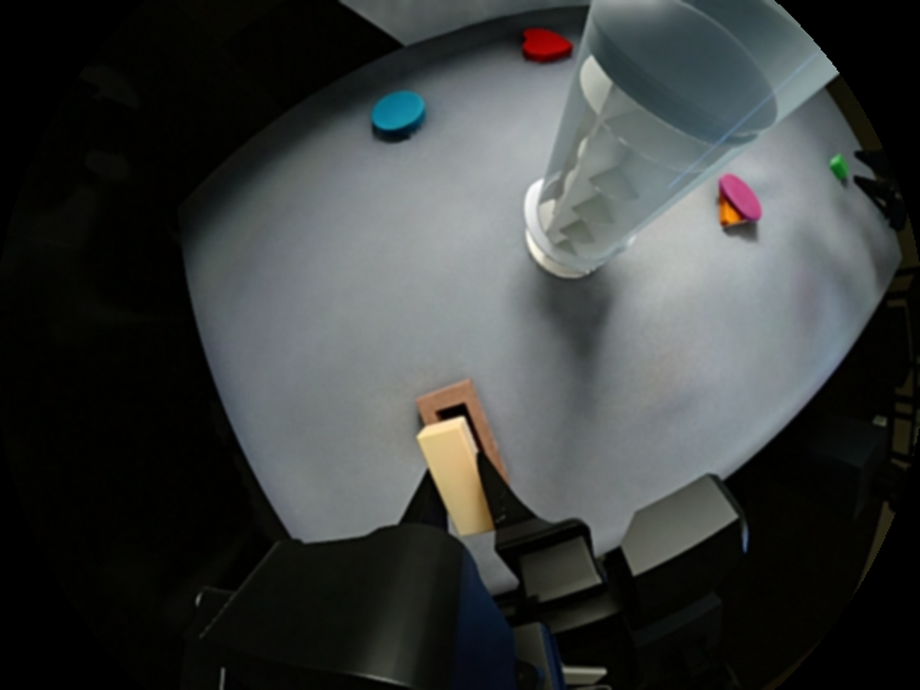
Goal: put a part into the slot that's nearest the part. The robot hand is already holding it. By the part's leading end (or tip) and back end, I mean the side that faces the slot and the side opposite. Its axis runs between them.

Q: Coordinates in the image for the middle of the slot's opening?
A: (464, 442)

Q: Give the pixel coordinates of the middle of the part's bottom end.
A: (464, 470)

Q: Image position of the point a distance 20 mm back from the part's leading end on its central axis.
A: (460, 484)

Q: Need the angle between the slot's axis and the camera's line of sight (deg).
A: 19°

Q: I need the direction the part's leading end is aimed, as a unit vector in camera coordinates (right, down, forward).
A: [0.10, 0.02, 0.99]

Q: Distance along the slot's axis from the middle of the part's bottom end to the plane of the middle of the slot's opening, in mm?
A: Hard to tell from this far: about 63 to 90 mm. A closer look would settle it.

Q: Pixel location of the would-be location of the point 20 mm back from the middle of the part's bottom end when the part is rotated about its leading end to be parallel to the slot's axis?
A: (460, 486)

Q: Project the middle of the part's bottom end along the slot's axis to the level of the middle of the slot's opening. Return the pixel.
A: (474, 429)

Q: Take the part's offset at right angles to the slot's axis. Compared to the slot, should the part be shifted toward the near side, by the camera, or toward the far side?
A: Toward the far side, 12.7 mm.

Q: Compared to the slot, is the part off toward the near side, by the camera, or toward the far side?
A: Toward the near side, 12.7 mm.
